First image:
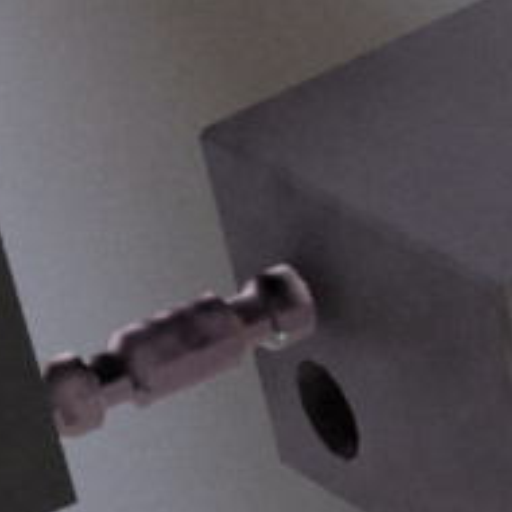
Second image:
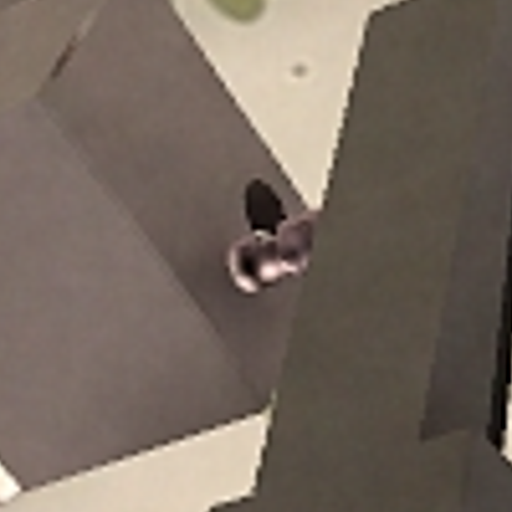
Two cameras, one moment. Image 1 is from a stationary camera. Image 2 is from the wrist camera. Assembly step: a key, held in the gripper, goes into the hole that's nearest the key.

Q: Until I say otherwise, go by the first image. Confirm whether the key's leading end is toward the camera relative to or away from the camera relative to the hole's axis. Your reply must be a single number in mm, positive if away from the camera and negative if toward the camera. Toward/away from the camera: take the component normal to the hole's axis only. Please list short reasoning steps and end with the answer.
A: The first image: leading end at [294, 300], hole at [327, 410]
The second image: leading end at [246, 266], hole at [266, 216]
Let g be the gap along the axis, d the offset away from the first image's camera, and s the offset downward in the first image
s ≈ -7.4 mm
In the first image it looks -1.2 mm out along the axis: 0.92 g + 0.38 d = -1.2
In the second image it looks 3.6 mm across the axis (down is positive): 0.56 d - 0.83 s = 3.6
Solving: g = 0.6 mm, d = -4.5 mm
So: -4.5

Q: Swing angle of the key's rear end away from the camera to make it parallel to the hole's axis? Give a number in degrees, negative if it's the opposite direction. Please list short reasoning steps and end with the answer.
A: If it were straight, the key would be seen about 67° from end-on
It's seen about 63° from end-on
Its rear end leans 67 - 63 = 4° toward the camera, so its leading end points away from the camera
So: +4

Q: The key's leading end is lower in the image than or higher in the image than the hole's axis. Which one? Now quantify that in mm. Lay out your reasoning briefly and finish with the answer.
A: Leading end at [294, 300], hole at [327, 410]
Gap along the axis ≈ 0.6 mm
Pushed straight in, it lands at [301, 296]
Its miss has a component of 113.2 px up in the image
Scale that way ≈ 15.36 px/mm
Offset = 113.2 / 15.36 = 7.4 mm
So: Higher, 7.4 mm
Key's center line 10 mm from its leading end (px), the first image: [165, 355]
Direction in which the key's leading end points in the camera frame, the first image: [0.80, -0.36, 0.47]
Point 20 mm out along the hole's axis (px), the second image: [448, 145]
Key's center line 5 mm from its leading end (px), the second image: [289, 249]
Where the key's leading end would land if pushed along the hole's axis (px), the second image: [240, 268]
